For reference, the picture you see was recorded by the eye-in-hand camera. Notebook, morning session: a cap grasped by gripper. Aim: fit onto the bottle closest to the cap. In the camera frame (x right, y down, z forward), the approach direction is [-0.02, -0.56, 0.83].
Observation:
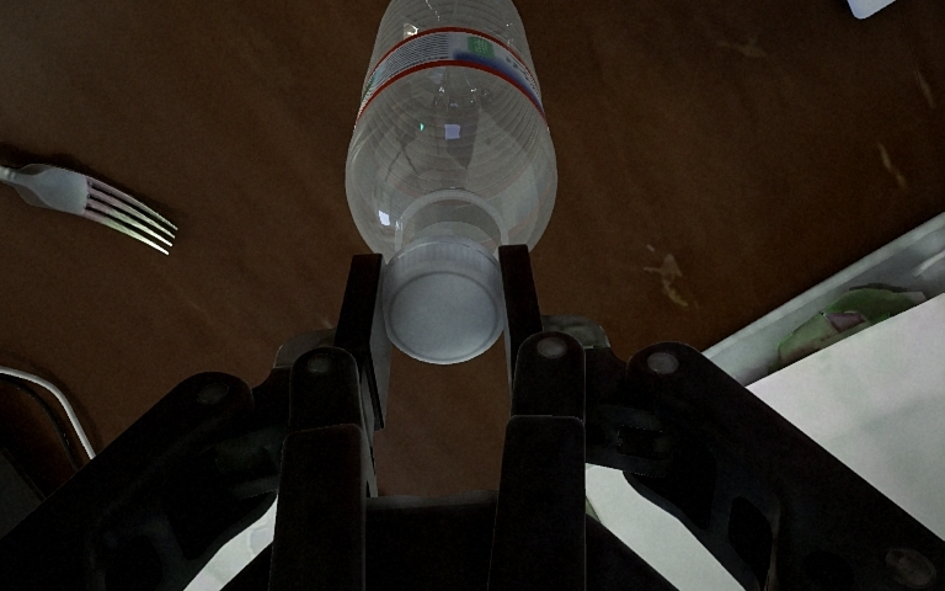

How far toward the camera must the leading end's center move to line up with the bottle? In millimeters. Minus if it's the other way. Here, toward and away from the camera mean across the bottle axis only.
-2.0

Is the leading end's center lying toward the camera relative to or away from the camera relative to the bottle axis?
Toward
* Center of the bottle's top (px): (451, 264)
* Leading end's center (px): (444, 288)
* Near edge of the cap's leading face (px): (444, 233)
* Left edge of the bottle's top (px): (401, 264)
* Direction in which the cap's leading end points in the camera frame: [-0.02, -0.56, 0.83]
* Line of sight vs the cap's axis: 33.3 deg
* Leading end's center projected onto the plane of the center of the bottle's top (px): (444, 257)
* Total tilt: 0.2 deg
